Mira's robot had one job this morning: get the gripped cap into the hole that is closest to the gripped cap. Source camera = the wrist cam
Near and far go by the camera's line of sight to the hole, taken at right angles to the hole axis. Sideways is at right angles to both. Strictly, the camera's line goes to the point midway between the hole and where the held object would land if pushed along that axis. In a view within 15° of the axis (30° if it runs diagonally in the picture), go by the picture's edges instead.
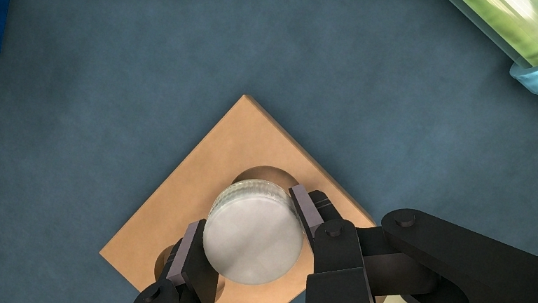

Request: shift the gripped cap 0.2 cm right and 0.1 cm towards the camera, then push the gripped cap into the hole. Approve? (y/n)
No. Swing the gripped cap's back end 10 degrees left, pivoting on its leading end. Then make that move, and slide it straight in.
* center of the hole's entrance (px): [265, 205]
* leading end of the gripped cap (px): [254, 221]
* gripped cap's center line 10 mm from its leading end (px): [253, 231]
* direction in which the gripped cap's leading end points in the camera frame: [-0.05, -0.20, 0.98]
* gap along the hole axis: 2.0 cm
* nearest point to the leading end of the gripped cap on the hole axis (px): [259, 221]
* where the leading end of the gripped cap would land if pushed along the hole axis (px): [260, 205]
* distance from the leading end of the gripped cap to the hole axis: 0.3 cm
